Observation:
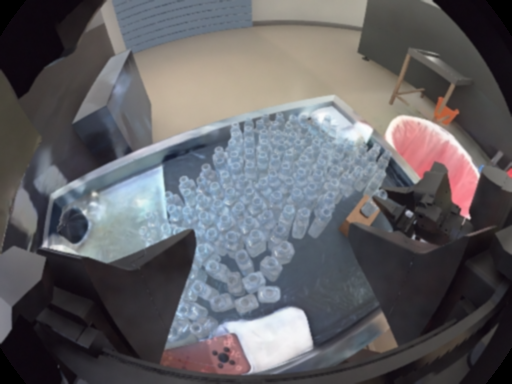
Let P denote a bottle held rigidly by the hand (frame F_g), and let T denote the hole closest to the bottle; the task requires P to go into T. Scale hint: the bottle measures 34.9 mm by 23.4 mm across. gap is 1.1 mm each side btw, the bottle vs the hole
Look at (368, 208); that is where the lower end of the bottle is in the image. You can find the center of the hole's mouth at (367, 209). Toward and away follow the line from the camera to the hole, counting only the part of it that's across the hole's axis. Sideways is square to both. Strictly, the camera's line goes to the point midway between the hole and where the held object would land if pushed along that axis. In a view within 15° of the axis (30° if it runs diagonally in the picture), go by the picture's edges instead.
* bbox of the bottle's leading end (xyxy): [360, 200, 376, 216]
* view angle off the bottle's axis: 24°
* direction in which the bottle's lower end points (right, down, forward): [0.21, 0.35, 0.91]
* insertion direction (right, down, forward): [0.03, 0.55, 0.84]
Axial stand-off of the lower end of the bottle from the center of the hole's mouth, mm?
Can't tell exactly at this size: roughly 0 to 31 mm. A closer look would settle it.
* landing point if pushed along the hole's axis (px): (367, 210)
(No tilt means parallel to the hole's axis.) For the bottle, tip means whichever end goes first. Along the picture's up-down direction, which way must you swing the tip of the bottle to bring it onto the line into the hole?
Downward
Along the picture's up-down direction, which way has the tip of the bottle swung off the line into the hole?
Upward
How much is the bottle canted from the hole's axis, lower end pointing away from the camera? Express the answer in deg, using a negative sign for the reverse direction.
16
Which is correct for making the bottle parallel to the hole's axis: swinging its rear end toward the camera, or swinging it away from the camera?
away
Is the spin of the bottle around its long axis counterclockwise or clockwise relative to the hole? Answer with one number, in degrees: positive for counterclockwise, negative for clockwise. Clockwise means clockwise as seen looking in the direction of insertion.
-1
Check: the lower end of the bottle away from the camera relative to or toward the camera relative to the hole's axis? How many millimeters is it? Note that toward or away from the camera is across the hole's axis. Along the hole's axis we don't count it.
Hard to tell from this view: somewhere between 7.0 mm toward and 4.0 mm away. A closer look or another angle would help.
